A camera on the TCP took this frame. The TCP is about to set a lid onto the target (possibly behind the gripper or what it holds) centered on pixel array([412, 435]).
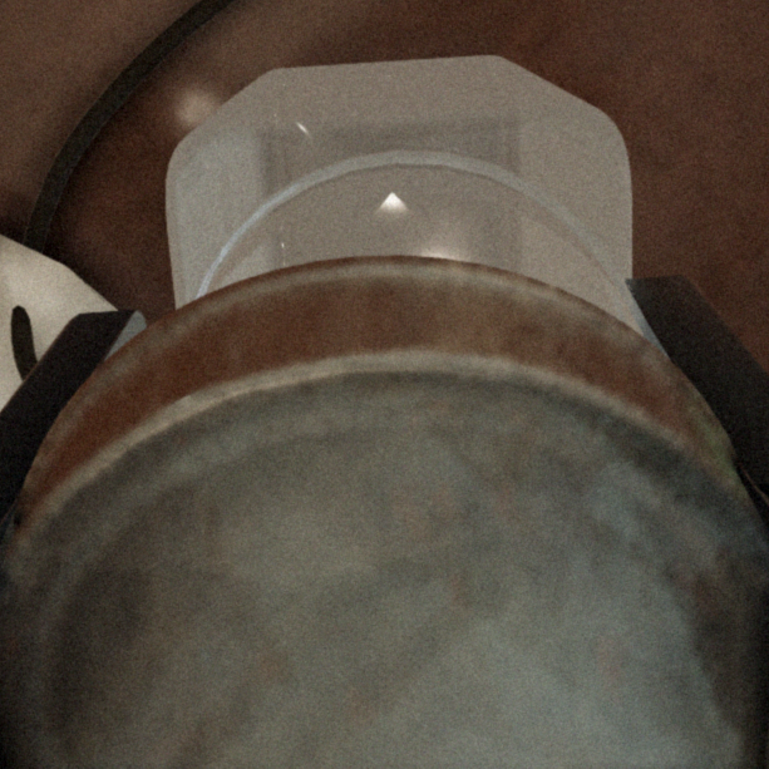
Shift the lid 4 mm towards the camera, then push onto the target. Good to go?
Not yet. Tilt the lid's tail end 11° towards the camera, pivoting on its leading end. Then make that move, and push it straight on.
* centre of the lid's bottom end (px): [383, 587]
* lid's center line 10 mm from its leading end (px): [387, 711]
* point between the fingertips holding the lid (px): [388, 401]
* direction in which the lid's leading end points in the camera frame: [-0.01, -0.43, 0.90]
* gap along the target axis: 15 mm
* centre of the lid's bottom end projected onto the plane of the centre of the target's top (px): [387, 486]
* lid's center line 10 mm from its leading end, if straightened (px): [381, 682]
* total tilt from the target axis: 11°
